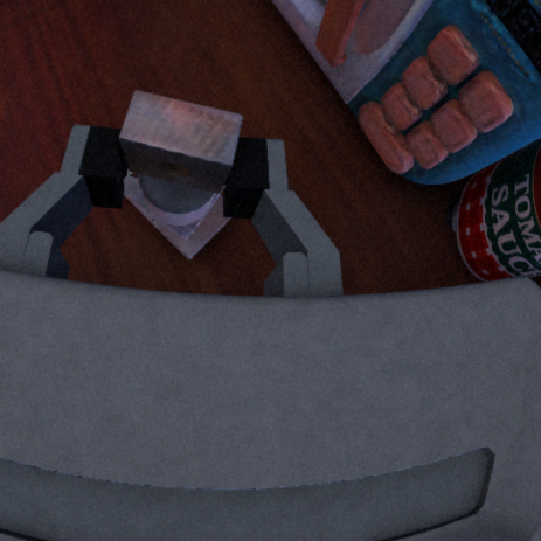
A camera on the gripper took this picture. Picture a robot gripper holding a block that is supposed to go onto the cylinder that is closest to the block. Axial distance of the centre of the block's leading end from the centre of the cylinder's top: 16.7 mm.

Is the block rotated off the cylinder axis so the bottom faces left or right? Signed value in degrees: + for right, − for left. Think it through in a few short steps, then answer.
Bottom at [179, 162]
20 mm back along its center line: [181, 139]
If it were straight, that would be at [180, 141]
The difference has a component of 0.9 px right
At about 3.7 px/mm, that's 0.9 / 3.7 = 0.2 mm
Its rear end leans asin(0.2 / 20) = 1° that way, so its bottom points left
Final answer: -1
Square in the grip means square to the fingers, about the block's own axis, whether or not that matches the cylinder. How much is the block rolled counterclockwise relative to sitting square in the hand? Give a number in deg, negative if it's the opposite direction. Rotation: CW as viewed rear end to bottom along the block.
-10
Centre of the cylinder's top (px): [179, 173]
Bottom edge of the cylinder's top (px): [179, 214]
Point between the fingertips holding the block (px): [177, 140]
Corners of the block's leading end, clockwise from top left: [141, 130], [229, 152], [220, 195], [128, 171]
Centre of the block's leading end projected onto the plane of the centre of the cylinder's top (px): [179, 175]
